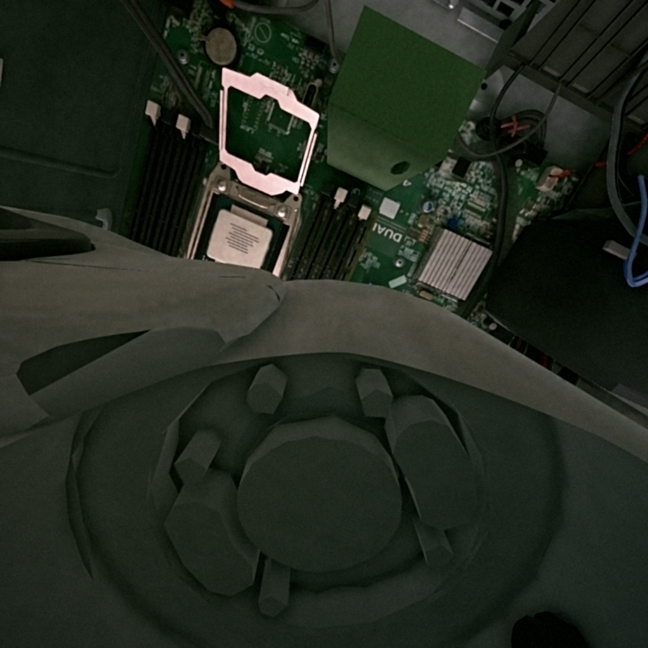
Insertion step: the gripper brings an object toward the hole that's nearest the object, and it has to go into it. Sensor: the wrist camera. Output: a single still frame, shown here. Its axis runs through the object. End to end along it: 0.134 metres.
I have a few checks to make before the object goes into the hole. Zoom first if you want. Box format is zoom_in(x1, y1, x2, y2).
zoom_in(280, 90, 500, 310)
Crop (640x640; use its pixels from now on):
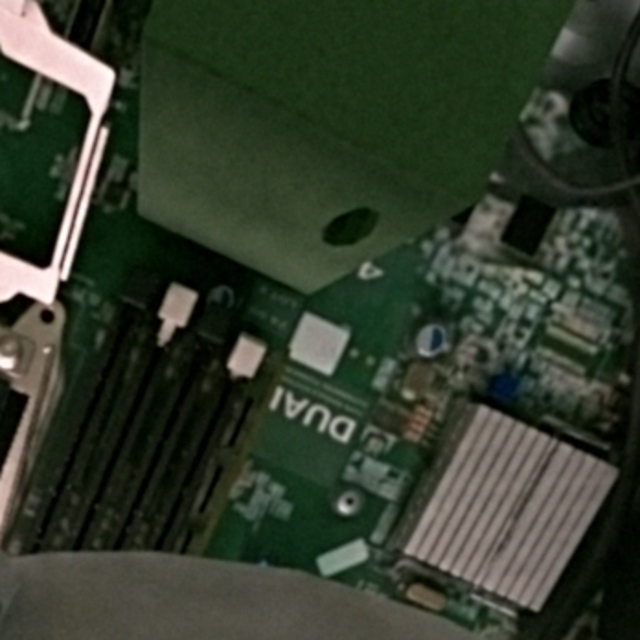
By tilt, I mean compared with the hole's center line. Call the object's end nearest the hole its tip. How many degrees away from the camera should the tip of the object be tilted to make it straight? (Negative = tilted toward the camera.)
-6°
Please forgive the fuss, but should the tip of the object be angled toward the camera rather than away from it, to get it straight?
Yes
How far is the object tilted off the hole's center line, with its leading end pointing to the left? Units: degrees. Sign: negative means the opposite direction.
0
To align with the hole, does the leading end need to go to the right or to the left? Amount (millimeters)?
3 mm right
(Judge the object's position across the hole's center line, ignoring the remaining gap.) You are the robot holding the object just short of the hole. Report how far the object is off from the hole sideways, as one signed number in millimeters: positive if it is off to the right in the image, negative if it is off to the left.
-3 mm
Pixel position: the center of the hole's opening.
(348,228)
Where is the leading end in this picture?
(274,356)
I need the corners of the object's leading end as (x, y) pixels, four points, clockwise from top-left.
(257,364), (287,344), (293,347), (263,366)
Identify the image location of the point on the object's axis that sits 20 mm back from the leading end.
(227,460)
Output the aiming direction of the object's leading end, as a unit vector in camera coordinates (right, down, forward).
[0.40, -0.90, -0.18]
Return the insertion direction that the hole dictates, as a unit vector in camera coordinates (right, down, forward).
[0.39, -0.88, -0.27]
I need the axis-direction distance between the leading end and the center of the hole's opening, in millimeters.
23
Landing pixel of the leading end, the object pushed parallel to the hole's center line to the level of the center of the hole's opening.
(333,226)
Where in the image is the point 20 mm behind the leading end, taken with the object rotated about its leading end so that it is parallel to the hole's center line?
(227,460)
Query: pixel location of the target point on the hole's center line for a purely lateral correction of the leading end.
(288,361)
